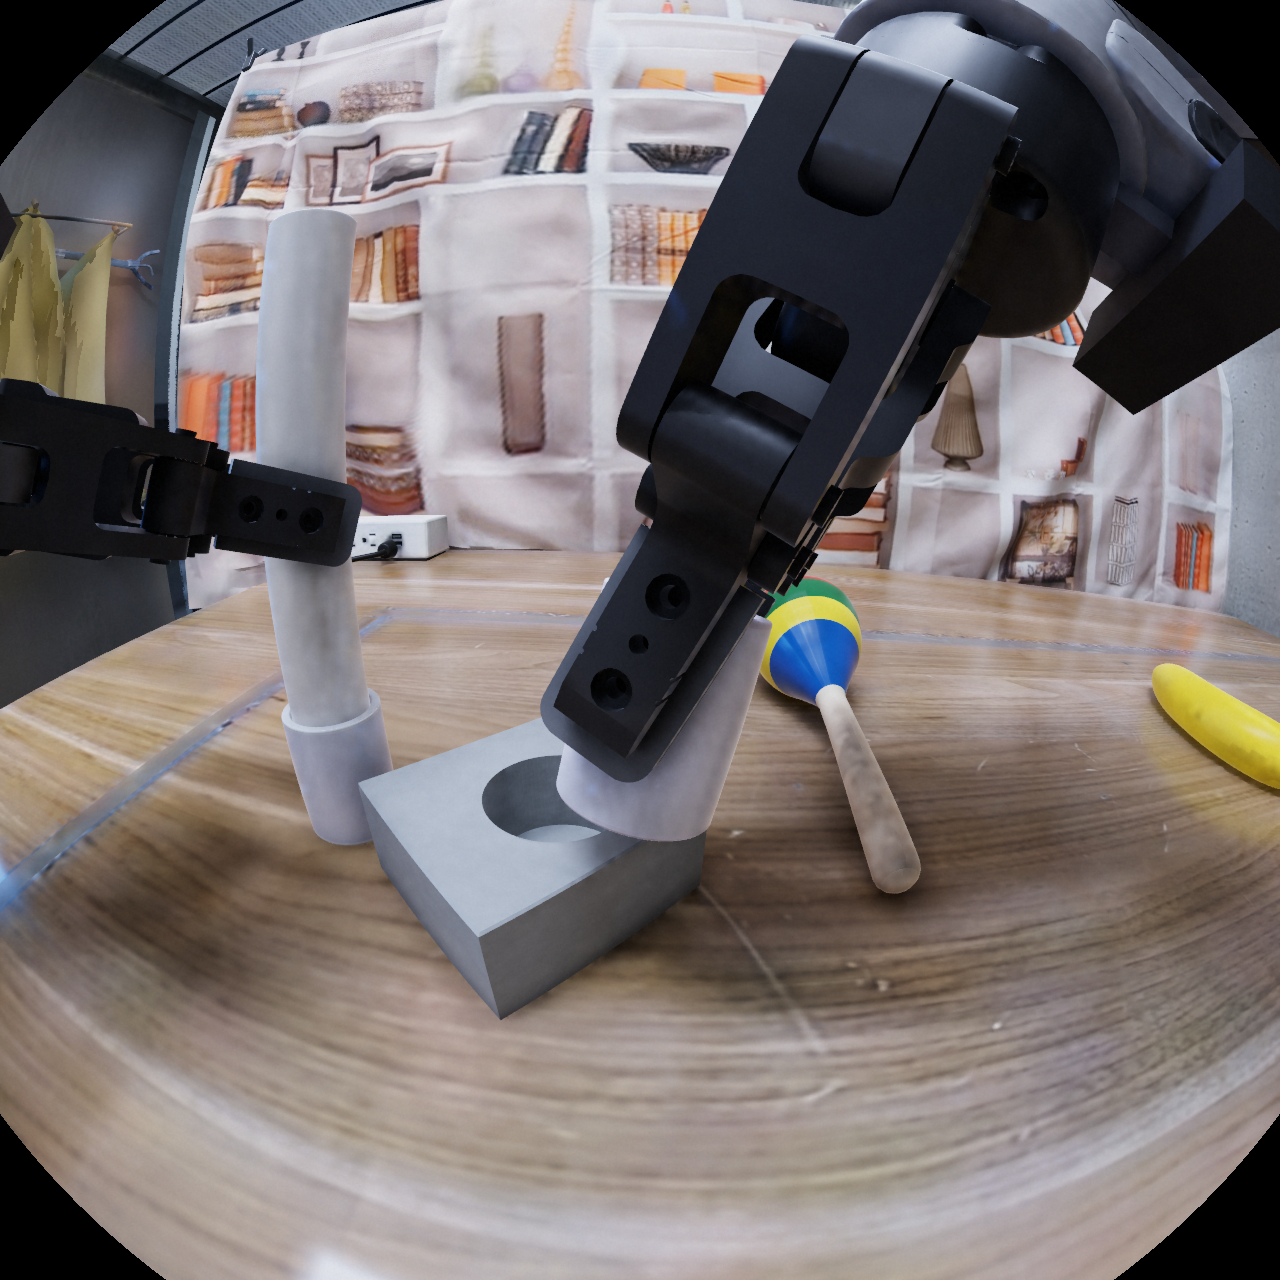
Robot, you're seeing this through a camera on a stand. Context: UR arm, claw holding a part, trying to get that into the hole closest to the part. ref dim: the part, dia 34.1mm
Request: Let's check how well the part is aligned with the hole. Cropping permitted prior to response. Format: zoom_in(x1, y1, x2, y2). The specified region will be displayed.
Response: zoom_in(330, 560, 960, 1190)
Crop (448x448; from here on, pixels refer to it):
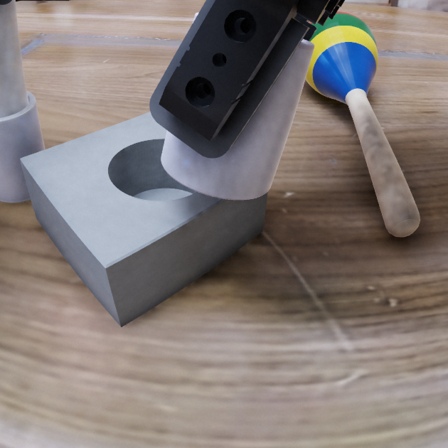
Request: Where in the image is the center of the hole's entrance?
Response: (161, 166)
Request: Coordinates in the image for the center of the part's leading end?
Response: (216, 170)
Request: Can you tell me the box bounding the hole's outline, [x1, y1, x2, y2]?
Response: [107, 139, 214, 200]
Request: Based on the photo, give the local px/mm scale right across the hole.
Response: 2.7
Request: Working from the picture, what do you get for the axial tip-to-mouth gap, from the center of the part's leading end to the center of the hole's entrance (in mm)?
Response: 15.6 mm
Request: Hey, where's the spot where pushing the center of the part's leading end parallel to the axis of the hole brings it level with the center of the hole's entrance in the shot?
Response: (215, 209)
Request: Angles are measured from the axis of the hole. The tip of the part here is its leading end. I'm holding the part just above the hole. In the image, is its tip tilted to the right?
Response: No
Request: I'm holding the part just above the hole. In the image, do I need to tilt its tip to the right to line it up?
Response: Yes
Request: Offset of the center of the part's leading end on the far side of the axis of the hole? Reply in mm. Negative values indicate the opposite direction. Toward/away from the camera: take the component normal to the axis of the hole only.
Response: -24.2
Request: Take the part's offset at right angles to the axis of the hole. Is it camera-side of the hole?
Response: Yes.
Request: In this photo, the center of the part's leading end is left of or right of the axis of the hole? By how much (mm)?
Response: Right, 18.2 mm
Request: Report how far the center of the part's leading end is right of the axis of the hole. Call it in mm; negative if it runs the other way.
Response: 18.2
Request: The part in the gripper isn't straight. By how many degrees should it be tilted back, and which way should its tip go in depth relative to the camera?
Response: 9°, tip away from the camera
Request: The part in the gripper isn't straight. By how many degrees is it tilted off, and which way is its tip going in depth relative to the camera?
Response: 9°, tip toward the camera
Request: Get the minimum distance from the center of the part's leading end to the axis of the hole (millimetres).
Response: 30.3 mm
